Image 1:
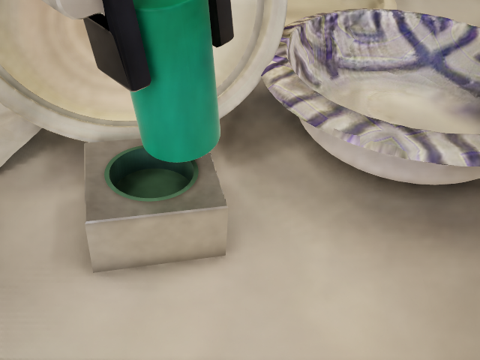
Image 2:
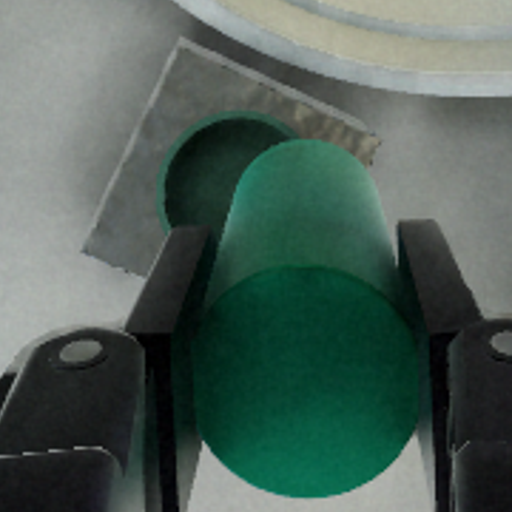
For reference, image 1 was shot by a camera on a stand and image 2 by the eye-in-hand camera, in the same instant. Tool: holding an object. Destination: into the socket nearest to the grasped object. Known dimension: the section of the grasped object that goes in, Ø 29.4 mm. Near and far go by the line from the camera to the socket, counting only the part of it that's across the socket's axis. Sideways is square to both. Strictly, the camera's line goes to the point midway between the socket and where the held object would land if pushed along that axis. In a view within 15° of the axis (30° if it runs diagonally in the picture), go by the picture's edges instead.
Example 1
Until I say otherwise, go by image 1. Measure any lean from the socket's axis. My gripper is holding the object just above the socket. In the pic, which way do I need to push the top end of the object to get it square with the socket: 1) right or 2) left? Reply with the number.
1

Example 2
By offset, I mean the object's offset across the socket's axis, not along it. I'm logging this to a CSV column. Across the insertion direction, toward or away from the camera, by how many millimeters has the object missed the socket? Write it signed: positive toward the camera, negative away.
-6

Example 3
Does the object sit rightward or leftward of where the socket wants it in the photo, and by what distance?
Rightward, 11 mm

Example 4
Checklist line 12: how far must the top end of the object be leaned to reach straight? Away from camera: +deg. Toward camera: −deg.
7°
